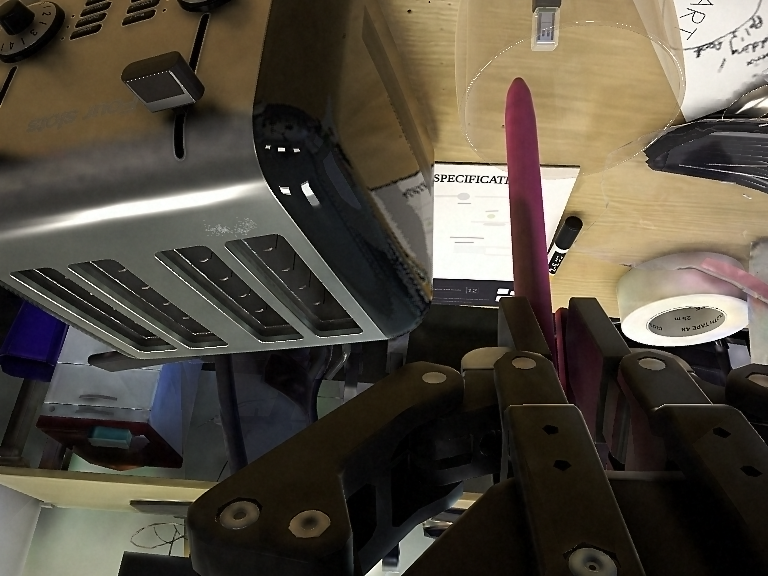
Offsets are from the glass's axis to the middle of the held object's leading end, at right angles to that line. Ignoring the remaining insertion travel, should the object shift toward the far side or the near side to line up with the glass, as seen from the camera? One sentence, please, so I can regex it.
It should shift toward the far side.
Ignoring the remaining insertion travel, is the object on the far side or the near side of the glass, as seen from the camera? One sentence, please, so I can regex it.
It is on the near side.
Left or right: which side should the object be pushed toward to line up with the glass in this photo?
right
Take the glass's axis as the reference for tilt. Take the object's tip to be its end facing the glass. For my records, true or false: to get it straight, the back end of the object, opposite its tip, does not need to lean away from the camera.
True
